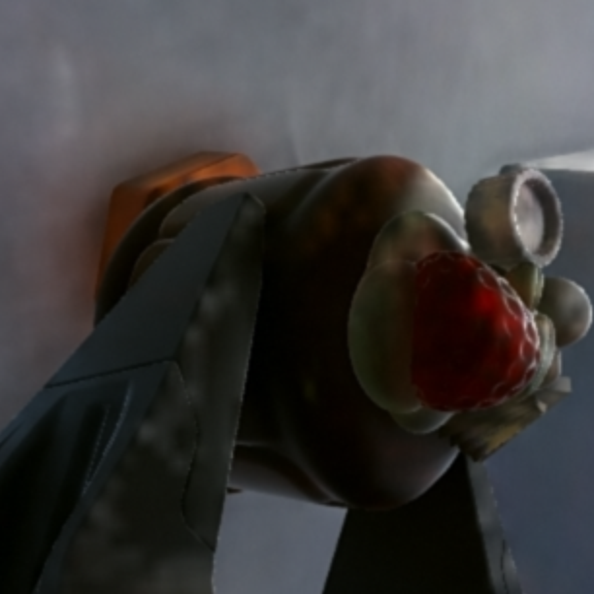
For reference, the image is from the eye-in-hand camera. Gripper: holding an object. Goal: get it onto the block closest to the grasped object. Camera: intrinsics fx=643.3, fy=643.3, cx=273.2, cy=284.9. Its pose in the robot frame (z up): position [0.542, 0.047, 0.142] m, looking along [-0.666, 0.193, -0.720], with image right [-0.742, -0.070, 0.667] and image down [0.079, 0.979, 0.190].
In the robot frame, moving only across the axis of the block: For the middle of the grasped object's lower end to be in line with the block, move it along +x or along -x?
-x
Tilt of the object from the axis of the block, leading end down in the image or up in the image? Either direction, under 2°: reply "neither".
down
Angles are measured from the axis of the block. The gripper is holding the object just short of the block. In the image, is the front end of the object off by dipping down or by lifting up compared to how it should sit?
down
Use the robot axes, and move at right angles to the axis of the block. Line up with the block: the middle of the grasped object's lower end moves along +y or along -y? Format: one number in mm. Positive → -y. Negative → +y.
10
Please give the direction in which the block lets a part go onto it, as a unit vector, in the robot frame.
[0.00, 0.00, -1.00]
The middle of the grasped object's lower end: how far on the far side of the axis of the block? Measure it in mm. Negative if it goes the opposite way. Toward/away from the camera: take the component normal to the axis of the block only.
-4
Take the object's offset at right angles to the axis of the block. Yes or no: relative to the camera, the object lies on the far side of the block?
No
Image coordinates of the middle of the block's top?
(224, 268)
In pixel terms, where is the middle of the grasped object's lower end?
(234, 330)
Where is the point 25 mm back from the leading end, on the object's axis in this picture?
(325, 329)
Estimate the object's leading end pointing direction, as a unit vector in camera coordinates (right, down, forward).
[-0.69, 0.06, 0.72]
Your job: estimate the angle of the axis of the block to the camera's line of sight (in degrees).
39
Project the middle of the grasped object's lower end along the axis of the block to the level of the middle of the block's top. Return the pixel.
(193, 314)
